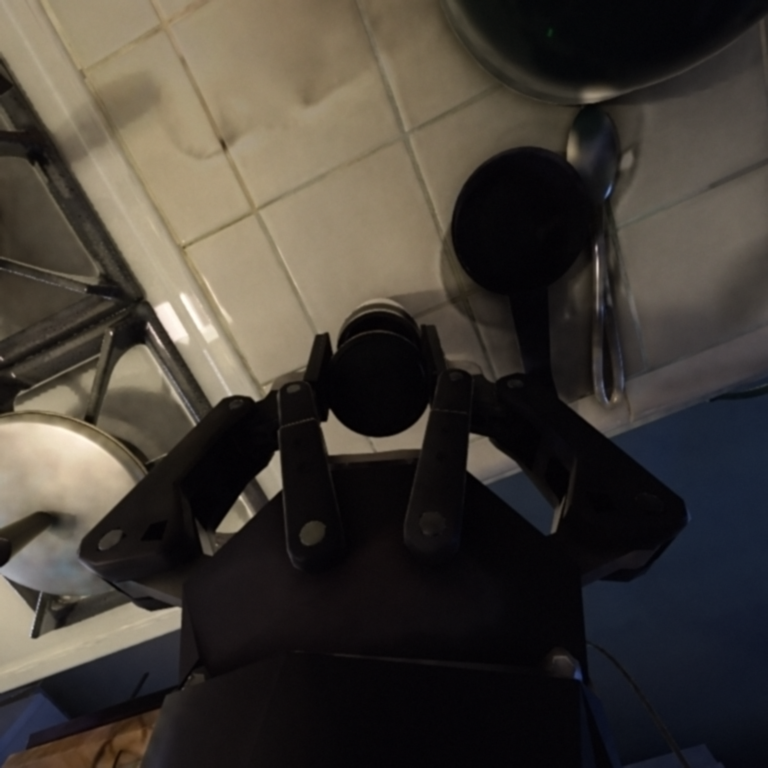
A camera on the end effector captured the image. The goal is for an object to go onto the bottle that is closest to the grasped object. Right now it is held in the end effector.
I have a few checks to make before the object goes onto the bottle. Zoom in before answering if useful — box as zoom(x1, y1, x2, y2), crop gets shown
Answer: zoom(270, 240, 520, 490)
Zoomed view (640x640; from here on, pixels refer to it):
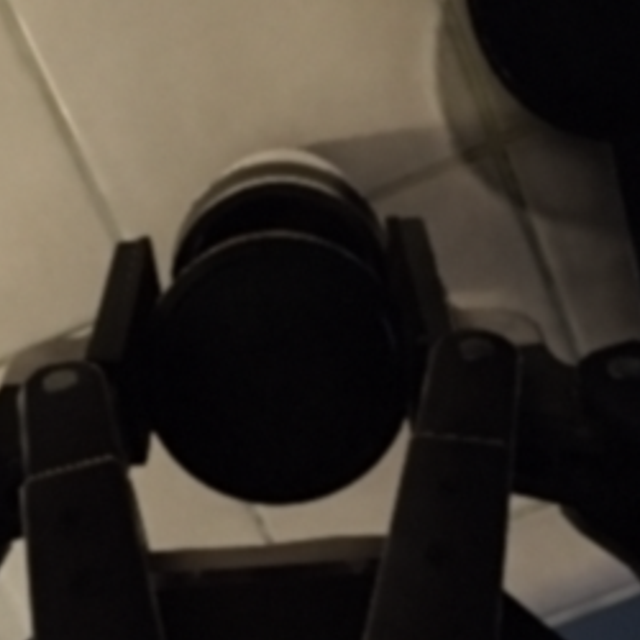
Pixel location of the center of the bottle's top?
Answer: [280, 293]
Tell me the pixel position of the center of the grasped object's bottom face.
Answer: [278, 359]
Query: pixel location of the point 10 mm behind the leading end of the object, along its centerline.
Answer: [277, 371]
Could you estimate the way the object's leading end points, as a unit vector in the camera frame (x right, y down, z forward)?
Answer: [0.01, -0.21, 0.98]
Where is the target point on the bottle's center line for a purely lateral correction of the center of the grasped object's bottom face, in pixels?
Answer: [280, 301]
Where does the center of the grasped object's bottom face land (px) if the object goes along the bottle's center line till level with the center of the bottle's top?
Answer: [278, 350]
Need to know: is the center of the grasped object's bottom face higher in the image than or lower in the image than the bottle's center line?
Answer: Lower
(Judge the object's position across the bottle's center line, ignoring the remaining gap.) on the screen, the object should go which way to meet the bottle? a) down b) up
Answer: b
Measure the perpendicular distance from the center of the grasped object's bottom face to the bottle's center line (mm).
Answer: 10
